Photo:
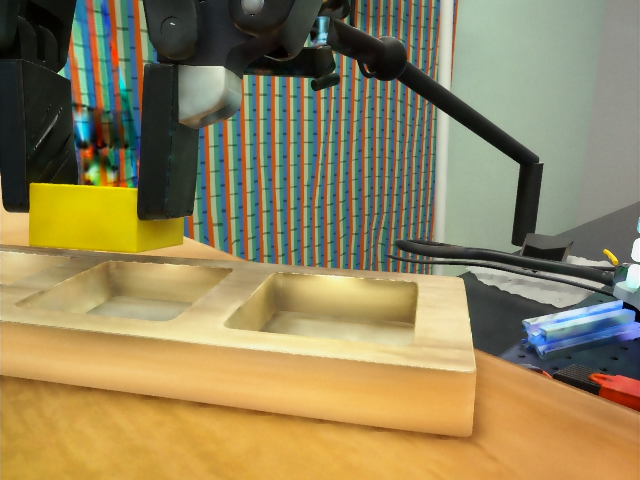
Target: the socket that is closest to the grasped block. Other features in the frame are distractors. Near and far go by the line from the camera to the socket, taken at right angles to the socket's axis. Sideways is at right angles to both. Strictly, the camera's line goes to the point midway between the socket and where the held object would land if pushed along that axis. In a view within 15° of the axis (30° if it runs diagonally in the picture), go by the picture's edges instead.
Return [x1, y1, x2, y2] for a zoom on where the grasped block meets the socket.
[0, 70, 380, 450]
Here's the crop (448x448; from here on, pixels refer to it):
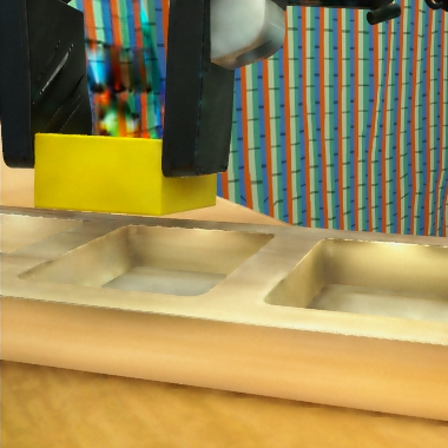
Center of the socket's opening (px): (158,254)
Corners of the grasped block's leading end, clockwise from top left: (31,208), (113,199), (217,206), (160,217)
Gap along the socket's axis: 0.0068 m

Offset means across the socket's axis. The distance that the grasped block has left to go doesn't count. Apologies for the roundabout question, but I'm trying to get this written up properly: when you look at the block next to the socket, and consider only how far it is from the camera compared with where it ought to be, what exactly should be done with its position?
Move it closer to the camera

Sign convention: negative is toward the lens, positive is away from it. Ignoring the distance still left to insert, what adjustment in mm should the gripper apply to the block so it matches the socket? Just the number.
-16.4
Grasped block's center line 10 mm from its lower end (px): (135,164)
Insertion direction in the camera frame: [-0.01, 0.97, 0.24]
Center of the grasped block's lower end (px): (134,207)
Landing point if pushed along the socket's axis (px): (136,235)
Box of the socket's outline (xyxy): [10, 224, 277, 297]

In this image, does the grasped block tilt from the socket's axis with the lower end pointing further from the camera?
No

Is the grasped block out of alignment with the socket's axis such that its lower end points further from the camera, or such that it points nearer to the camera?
Nearer
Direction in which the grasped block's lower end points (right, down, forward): [-0.06, 1.00, 0.07]

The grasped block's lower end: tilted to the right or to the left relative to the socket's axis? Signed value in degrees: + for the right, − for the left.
-6

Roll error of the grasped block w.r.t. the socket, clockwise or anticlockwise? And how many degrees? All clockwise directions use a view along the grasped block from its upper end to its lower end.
6° anticlockwise

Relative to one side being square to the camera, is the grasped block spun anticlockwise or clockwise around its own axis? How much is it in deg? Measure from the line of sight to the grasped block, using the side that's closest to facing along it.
27° clockwise
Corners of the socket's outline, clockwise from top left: (10,278), (128,224), (277,235), (201,297)
